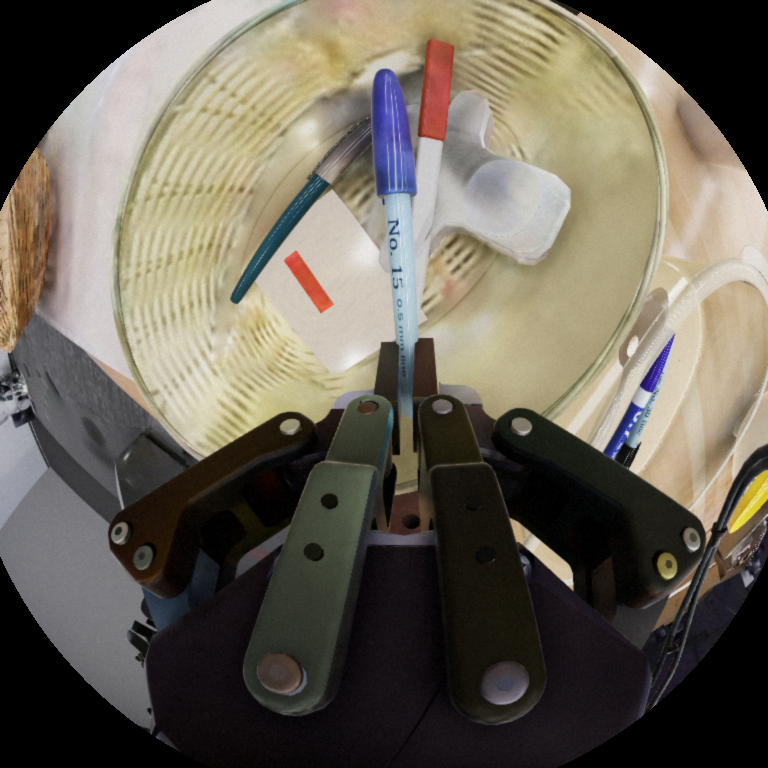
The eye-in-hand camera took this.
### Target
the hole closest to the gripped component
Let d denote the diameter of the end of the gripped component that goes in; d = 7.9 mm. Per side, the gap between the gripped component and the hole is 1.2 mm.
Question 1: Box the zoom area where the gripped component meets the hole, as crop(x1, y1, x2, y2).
crop(210, 330, 500, 620)
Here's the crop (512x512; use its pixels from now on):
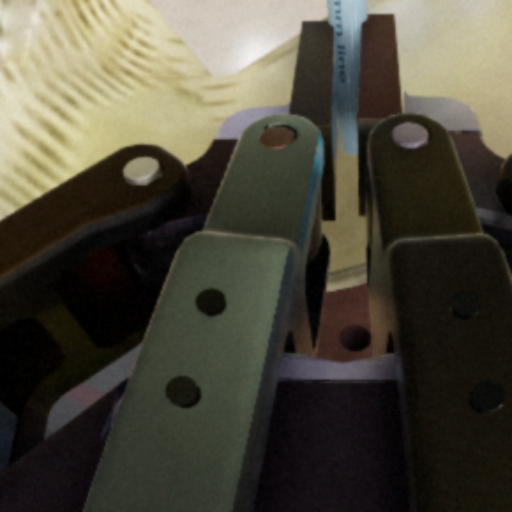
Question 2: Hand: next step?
Swing the gripped component's back end 5° right and 4° closer to the camera, pivoting on its leading end. Shift the gripped component 0.0052 m right and 0.0041 m closer to the camera. Then push it straight in.
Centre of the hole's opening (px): (355,338)
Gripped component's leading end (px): (353,151)
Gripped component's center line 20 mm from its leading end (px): (350,73)
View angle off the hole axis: 33°
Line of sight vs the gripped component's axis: 58°
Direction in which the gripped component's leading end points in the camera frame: [0.07, 0.90, 0.44]
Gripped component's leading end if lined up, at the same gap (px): (375,163)
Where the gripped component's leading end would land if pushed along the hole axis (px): (340,326)
